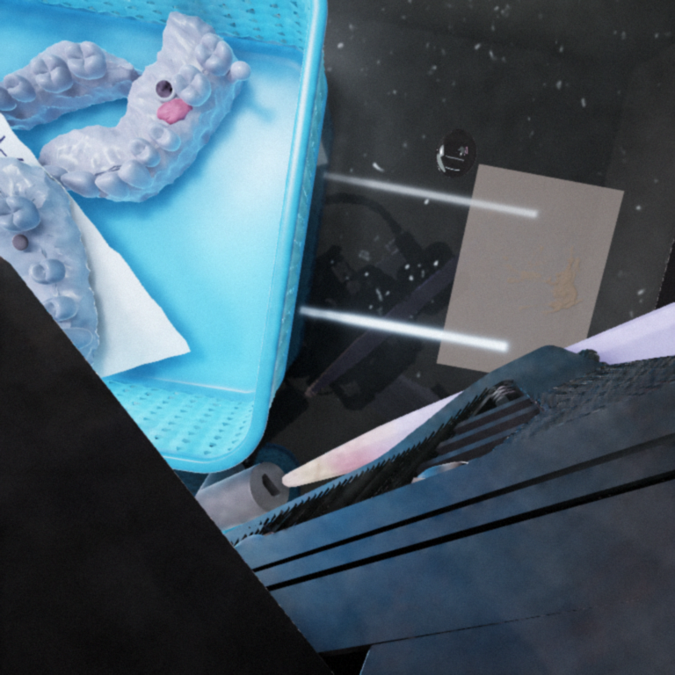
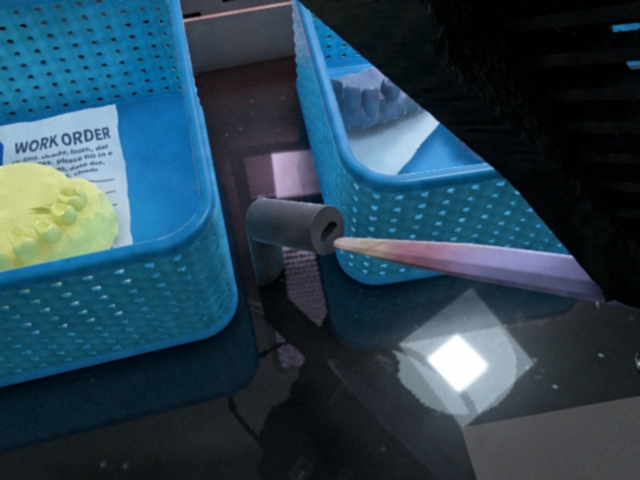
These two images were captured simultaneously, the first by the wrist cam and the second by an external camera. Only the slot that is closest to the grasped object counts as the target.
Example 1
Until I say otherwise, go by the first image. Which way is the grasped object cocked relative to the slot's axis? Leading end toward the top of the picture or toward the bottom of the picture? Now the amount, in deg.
Up, 0.5 degrees

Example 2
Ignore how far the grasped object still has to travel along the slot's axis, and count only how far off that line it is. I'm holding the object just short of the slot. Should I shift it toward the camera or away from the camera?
I should shift it toward the camera.

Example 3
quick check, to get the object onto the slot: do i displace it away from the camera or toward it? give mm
toward the camera, 2.9 mm

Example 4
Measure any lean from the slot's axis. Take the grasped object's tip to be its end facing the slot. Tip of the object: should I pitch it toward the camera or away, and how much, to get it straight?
Toward, 1.8°

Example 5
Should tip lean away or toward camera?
toward

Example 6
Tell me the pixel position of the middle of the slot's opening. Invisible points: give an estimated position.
[270, 486]

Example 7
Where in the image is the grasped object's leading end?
[283, 483]

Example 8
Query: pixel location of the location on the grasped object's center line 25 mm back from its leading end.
[344, 460]

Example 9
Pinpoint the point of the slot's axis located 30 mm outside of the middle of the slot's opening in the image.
[344, 456]

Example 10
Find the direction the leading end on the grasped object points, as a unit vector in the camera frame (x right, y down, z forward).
[-0.68, 0.41, 0.61]

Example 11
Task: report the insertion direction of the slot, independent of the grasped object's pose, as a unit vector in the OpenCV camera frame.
[-0.70, 0.42, 0.58]

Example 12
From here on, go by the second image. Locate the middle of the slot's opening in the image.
[328, 230]

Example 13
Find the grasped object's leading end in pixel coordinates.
[334, 241]

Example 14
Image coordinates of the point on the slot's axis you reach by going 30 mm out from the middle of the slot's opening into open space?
[416, 244]

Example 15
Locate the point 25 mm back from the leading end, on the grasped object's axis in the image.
[407, 252]

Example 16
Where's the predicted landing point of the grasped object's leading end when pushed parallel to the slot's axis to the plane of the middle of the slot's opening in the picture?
[328, 240]

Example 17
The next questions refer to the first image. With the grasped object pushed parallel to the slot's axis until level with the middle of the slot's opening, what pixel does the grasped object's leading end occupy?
[278, 485]
